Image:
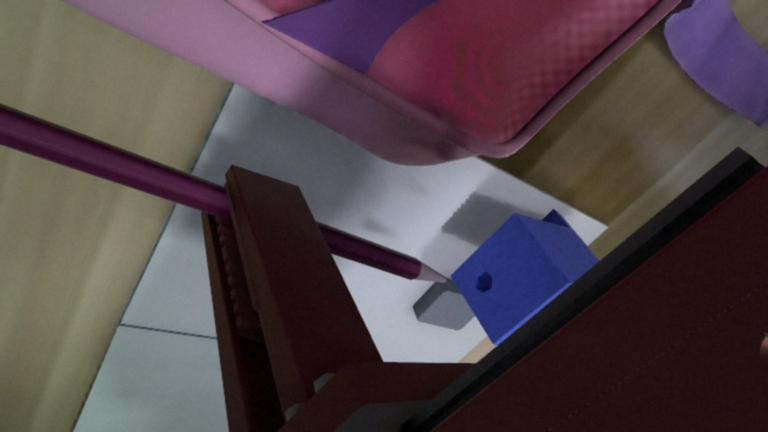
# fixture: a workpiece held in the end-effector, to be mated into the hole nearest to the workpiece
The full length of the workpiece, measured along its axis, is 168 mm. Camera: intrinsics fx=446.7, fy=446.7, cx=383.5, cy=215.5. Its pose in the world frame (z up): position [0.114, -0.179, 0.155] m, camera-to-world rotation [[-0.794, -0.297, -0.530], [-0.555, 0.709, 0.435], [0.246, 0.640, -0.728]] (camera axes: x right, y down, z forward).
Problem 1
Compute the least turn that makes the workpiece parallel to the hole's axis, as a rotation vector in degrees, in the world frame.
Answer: [-1, -12, 4]
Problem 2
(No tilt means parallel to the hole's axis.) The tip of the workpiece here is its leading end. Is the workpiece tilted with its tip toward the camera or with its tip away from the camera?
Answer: It's tilted 5° with its tip toward the camera.
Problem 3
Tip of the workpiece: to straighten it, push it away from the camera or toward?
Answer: Away
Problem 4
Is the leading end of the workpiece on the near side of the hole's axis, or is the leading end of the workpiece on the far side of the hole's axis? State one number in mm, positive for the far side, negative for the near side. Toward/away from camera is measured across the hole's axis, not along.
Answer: 0
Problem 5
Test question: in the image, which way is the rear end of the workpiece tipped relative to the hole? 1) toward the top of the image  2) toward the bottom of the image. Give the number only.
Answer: 1
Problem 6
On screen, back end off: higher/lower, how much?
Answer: Higher, 11°
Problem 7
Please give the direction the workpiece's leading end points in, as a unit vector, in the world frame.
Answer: [-1.00, 0.06, -0.03]
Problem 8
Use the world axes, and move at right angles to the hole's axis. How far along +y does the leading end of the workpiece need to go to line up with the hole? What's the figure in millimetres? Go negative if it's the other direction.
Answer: -1
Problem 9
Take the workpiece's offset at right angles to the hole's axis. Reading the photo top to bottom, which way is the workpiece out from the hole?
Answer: Toward the bottom
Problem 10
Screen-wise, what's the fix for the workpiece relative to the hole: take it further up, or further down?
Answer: Take it further up on the screen.
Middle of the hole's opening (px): [483, 281]
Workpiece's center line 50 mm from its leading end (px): [351, 247]
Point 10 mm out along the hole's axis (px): [469, 280]
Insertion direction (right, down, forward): [0.71, 0.14, 0.69]
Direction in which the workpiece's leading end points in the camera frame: [0.75, 0.32, 0.58]
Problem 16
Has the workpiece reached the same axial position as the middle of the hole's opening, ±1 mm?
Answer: No
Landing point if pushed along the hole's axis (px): [483, 284]
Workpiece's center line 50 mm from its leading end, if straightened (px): [356, 276]
